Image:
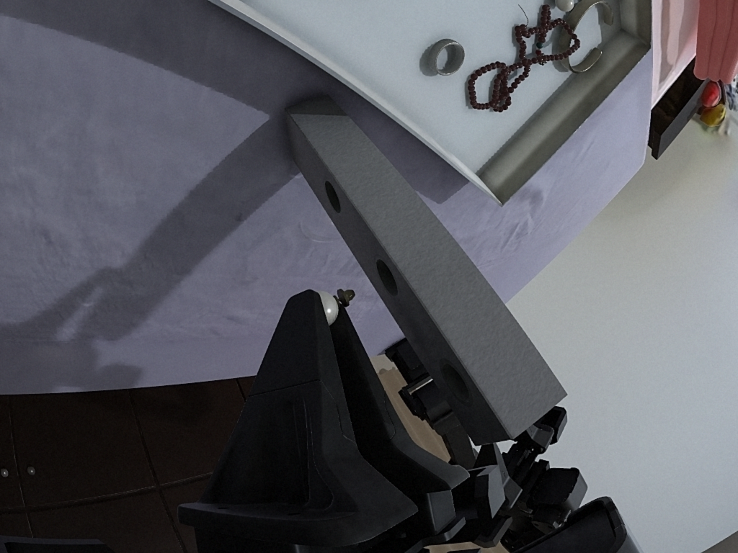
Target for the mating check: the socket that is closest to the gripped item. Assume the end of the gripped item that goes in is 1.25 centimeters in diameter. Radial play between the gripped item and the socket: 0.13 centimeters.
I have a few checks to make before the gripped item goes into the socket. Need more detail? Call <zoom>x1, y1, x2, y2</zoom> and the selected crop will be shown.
<zoom>310, 220, 440, 350</zoom>
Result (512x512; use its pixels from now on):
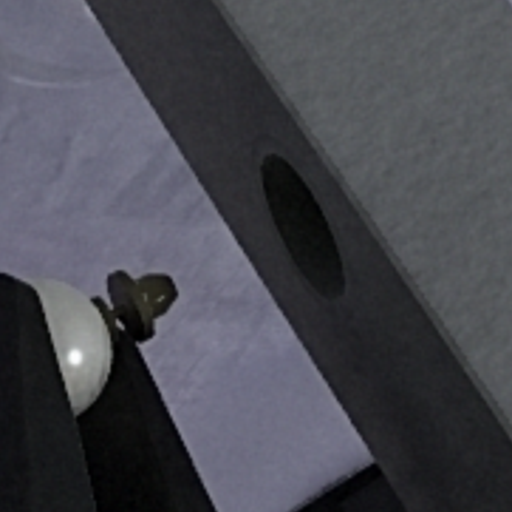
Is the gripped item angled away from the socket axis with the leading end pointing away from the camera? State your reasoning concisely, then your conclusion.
If it were straight, the gripped item would be seen about 79° from end-on
It's seen about 71° from end-on
Its rear end leans 79 - 71 = 8° toward the camera, so its leading end points away from the camera
Final answer: yes
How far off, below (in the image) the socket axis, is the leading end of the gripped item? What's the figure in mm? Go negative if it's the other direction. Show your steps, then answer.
Leading end at (172, 285), socket at (301, 228)
Gap along the axis ≈ 13.3 mm
Pushed straight in, it lands at (299, 223)
Its miss has a component of 5.4 px up in the image
Scale that way ≈ 10.86 px/mm
Offset = 5.4 / 10.86 = 0.5 mm
Final answer: -0.5
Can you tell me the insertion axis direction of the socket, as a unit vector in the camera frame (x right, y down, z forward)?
[0.87, -0.42, 0.25]
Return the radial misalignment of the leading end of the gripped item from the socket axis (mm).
0.5 mm
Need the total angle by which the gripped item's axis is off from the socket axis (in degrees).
8 degrees
